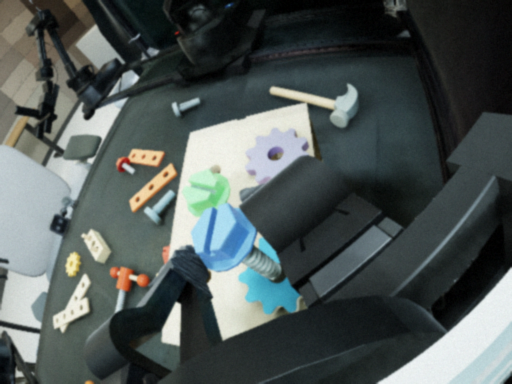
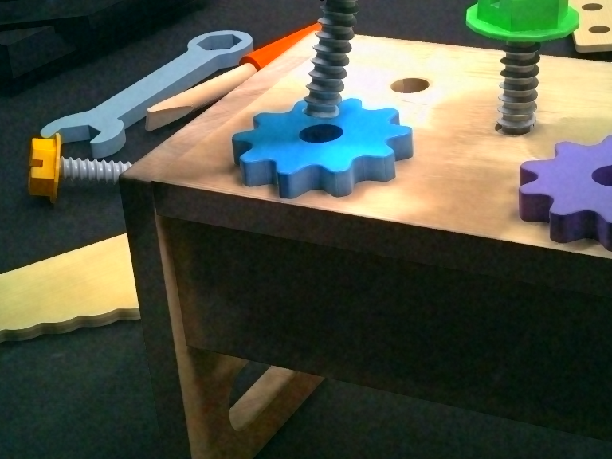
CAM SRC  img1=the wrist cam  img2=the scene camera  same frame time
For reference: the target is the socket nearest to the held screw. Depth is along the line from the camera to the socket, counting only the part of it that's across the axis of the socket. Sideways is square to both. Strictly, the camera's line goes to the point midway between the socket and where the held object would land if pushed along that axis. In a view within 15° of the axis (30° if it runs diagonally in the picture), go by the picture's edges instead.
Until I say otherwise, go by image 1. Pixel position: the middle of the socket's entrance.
(277, 273)
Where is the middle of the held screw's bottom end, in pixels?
(274, 271)
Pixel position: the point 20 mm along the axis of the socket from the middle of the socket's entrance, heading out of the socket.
(266, 267)
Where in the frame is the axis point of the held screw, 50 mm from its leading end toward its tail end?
(224, 235)
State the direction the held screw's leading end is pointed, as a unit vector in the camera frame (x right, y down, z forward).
[0.52, 0.56, 0.65]
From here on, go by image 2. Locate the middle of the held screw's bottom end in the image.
(319, 115)
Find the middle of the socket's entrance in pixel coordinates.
(320, 133)
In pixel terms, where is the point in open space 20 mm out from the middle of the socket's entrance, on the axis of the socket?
(315, 71)
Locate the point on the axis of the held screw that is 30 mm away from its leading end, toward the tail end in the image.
(337, 19)
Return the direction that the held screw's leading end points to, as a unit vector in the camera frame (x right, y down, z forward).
[-0.17, 0.90, 0.39]
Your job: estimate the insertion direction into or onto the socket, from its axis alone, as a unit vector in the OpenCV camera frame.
[0.09, 0.88, 0.47]
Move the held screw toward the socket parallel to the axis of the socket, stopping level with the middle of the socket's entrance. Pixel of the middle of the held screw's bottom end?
(321, 133)
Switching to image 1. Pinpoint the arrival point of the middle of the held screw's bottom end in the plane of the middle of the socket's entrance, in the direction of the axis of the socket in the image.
(276, 272)
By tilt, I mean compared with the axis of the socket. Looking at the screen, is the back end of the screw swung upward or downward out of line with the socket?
upward
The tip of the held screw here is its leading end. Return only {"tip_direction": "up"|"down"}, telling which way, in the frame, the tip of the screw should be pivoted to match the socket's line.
{"tip_direction": "up"}
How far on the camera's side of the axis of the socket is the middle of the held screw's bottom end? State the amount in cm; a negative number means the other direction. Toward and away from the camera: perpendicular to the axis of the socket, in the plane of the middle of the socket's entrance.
-0.01
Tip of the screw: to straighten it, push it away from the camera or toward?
Away
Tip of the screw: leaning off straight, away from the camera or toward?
Toward
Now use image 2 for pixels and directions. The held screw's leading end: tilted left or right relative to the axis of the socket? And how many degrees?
left, 15 degrees
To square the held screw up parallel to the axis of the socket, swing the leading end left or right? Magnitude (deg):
right, 15 degrees
